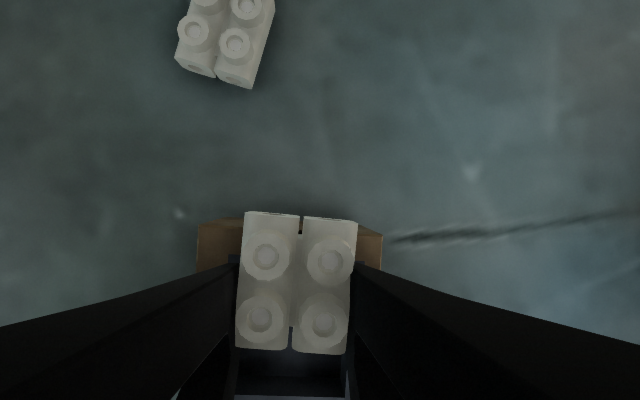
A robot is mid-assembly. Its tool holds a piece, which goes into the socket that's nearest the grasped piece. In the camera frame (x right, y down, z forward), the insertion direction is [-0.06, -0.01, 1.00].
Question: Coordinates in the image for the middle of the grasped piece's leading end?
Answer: (296, 272)

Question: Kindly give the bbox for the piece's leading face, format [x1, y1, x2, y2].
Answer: [240, 210, 350, 333]

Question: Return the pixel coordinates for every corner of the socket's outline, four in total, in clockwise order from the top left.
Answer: (239, 267), (352, 273), (344, 397), (231, 394)

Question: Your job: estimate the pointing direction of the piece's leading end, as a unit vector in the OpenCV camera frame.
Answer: [-0.05, -0.01, 1.00]

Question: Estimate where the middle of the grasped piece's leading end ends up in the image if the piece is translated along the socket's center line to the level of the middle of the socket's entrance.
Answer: (296, 269)

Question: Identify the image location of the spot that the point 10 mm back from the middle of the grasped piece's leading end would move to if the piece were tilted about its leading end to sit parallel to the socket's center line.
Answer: (296, 284)

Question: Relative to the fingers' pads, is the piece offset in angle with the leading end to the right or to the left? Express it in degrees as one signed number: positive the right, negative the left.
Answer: 0

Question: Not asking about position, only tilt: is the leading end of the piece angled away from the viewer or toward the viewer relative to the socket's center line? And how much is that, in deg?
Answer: 0°

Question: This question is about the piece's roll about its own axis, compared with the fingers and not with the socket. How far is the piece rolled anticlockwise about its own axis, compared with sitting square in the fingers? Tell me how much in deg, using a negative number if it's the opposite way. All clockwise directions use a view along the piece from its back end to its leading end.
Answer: -5

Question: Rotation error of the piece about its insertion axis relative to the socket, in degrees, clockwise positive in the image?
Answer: +2

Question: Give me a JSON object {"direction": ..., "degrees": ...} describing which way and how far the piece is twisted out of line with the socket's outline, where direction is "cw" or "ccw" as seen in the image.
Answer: {"direction": "cw", "degrees": 2}

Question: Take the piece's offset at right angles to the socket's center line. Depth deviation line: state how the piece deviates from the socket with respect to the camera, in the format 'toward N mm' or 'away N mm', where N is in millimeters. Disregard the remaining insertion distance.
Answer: toward 14 mm

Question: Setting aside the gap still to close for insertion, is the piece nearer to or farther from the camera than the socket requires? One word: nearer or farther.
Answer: nearer
